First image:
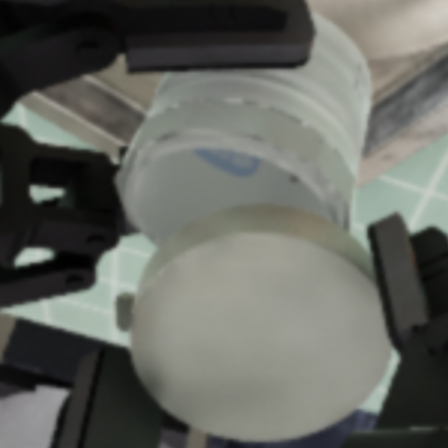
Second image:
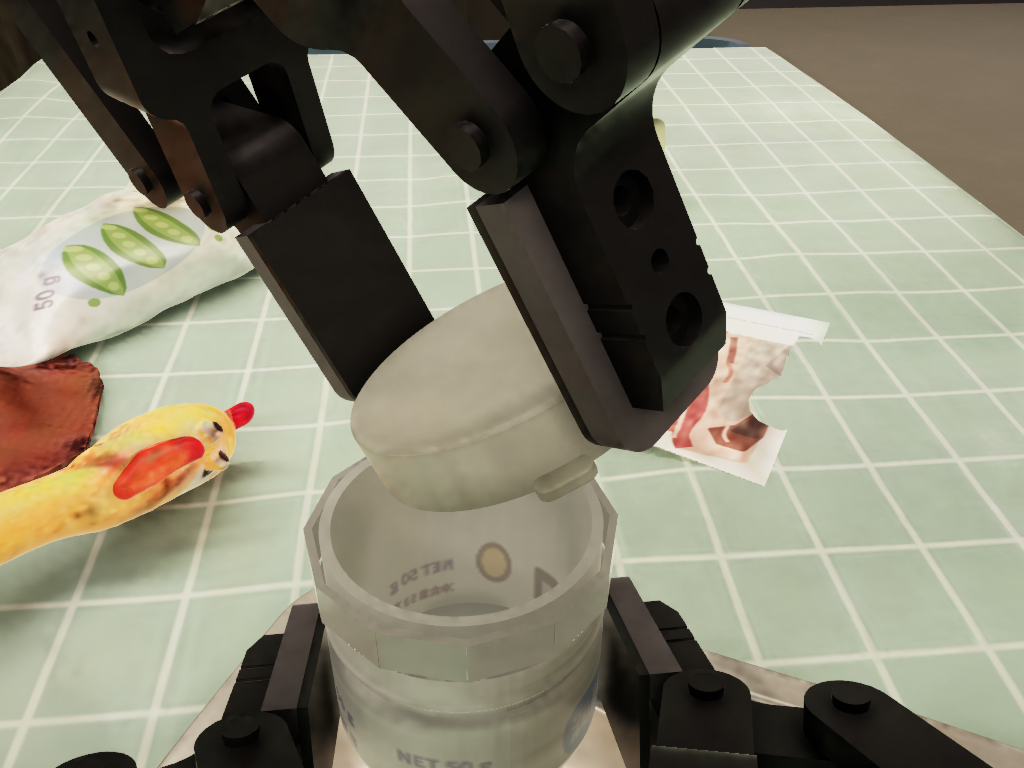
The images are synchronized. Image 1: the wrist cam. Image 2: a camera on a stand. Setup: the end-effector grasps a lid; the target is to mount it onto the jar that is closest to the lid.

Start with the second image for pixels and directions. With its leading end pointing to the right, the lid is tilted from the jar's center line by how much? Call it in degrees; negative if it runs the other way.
+25

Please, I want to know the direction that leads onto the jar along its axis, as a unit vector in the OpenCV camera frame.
[-0.01, 0.82, 0.57]

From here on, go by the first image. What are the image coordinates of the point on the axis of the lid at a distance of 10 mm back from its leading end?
(251, 343)

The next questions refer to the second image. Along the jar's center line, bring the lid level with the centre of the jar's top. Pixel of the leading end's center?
(527, 473)

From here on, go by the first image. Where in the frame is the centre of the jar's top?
(230, 219)

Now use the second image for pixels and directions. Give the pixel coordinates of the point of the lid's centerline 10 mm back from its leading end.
(502, 357)

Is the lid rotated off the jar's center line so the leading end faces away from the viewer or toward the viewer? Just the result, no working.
Toward

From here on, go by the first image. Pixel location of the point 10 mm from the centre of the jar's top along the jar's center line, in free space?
(218, 257)

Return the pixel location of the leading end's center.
(251, 314)

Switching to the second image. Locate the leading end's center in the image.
(528, 407)

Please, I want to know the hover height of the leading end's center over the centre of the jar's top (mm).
14 mm

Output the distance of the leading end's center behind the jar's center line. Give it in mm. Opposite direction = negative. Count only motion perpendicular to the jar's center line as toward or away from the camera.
+10

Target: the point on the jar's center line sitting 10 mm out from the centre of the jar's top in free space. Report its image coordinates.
(460, 467)

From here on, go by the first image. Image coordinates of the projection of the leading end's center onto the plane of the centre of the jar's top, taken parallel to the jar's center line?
(265, 260)

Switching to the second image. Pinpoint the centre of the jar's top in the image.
(462, 514)

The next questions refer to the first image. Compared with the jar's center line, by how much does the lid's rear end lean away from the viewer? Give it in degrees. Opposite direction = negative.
-25

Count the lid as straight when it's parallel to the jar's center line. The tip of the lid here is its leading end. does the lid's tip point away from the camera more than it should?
yes

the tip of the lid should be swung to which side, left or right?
right

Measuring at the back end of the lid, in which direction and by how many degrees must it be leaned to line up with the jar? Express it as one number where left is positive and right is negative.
+8°
